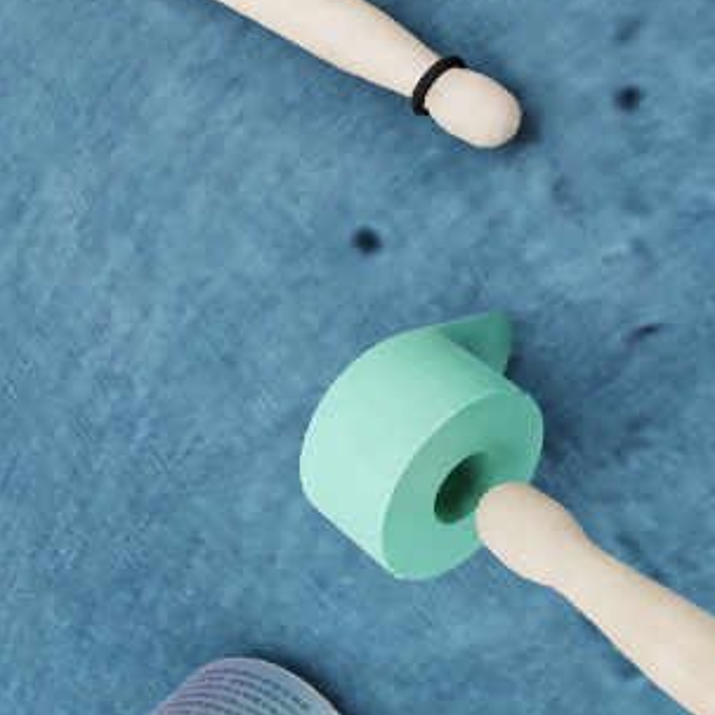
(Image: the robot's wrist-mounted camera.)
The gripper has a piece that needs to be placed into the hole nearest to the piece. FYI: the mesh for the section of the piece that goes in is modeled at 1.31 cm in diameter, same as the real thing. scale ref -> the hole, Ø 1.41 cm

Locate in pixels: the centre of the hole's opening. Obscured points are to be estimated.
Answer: [465, 488]

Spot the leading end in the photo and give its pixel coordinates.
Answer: [485, 498]

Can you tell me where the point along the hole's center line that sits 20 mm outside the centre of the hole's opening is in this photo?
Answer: [545, 550]

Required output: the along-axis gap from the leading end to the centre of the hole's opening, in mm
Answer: 4

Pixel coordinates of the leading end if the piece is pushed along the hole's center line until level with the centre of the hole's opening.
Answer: [471, 487]

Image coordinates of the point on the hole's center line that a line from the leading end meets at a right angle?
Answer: [479, 499]

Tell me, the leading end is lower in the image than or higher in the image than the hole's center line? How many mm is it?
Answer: 1 mm higher

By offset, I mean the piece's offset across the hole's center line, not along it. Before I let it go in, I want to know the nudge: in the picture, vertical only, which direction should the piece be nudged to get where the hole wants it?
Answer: Down

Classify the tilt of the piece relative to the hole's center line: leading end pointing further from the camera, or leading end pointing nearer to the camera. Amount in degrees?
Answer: 8° nearer

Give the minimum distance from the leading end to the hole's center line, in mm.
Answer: 2
